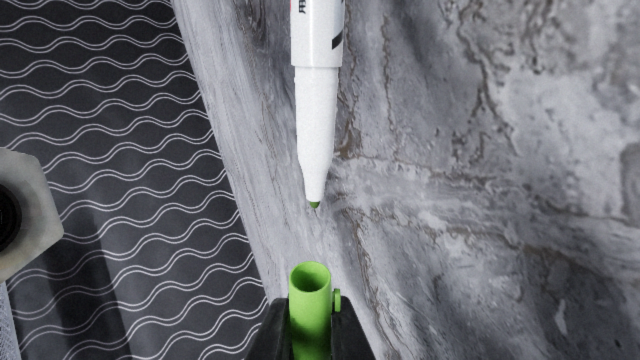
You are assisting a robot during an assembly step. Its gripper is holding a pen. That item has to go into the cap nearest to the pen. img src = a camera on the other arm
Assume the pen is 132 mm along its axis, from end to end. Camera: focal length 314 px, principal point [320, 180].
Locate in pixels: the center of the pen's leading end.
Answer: [314, 208]
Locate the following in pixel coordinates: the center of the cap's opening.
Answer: [309, 276]
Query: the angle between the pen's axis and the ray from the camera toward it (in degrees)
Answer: 61°
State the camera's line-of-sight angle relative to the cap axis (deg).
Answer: 41°
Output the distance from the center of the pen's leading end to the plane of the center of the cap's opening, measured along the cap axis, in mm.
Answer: 18.5 mm
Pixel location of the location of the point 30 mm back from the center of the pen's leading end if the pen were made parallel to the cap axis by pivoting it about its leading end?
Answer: [312, 81]
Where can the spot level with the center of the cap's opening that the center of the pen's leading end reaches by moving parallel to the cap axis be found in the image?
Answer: [315, 262]
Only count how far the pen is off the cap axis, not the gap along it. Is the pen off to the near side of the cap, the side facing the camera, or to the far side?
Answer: far
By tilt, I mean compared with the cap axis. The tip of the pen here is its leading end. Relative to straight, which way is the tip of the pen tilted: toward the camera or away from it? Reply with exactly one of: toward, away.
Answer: toward
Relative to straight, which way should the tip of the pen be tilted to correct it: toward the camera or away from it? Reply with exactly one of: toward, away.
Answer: away
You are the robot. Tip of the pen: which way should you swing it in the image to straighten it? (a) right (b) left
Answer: a
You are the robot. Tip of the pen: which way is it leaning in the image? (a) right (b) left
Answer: b
